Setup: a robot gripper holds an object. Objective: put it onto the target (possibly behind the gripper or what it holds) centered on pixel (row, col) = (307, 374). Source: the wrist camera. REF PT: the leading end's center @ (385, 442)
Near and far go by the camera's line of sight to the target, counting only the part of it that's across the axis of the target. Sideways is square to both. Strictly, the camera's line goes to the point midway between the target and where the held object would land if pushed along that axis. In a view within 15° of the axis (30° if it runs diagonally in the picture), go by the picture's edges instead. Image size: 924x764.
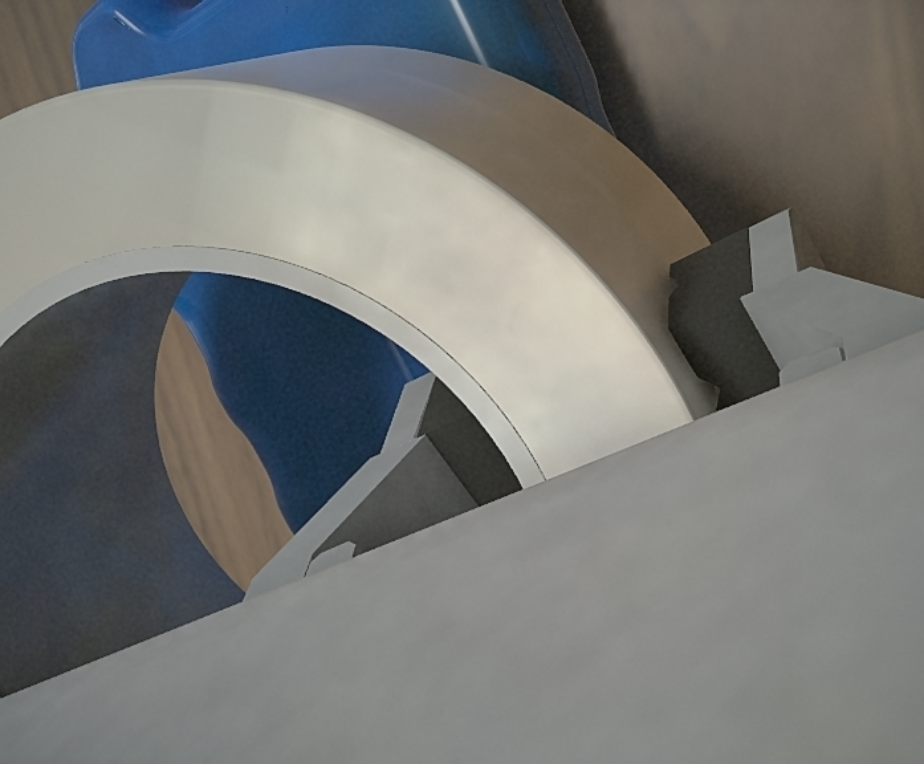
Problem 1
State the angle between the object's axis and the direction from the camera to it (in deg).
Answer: 30°
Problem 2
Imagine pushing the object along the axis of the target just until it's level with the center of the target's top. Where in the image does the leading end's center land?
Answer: (438, 400)
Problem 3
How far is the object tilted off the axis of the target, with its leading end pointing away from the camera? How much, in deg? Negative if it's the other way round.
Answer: +9
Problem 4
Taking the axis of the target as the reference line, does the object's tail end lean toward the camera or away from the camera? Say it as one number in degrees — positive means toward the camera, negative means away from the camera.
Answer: +9
